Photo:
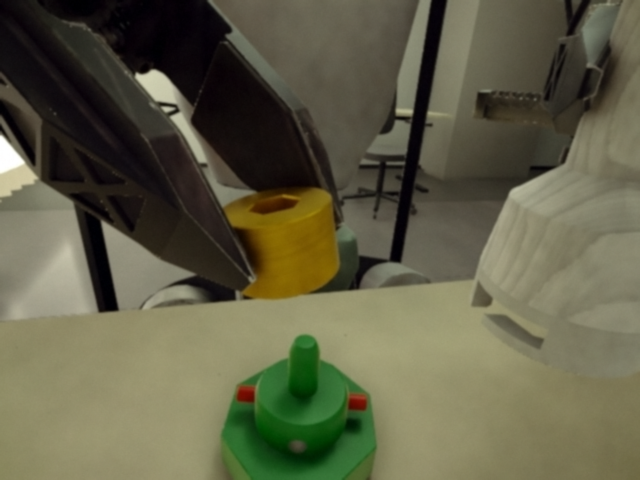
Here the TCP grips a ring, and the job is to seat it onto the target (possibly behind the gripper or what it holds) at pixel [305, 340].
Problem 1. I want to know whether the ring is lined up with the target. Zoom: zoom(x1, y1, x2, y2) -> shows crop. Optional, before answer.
zoom(140, 150, 420, 430)
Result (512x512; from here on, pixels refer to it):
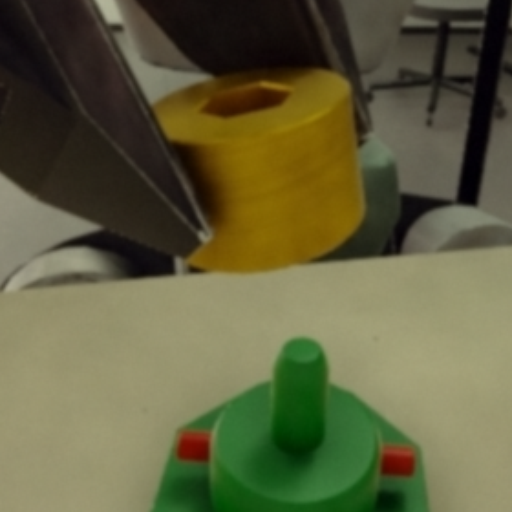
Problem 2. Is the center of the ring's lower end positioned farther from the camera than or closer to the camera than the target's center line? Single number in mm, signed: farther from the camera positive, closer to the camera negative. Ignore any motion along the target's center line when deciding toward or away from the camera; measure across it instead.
-2
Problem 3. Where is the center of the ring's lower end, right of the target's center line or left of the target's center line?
Left
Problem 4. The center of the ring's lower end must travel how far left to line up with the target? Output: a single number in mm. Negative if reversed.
-6
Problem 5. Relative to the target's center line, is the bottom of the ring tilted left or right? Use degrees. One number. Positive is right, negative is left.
+11.3
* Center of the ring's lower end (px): [268, 218]
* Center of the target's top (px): [302, 348]
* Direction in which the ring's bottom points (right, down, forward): [0.13, 0.90, 0.41]
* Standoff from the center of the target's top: 23 mm
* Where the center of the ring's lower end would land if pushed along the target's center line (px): [264, 357]
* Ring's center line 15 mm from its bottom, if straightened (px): [271, 112]
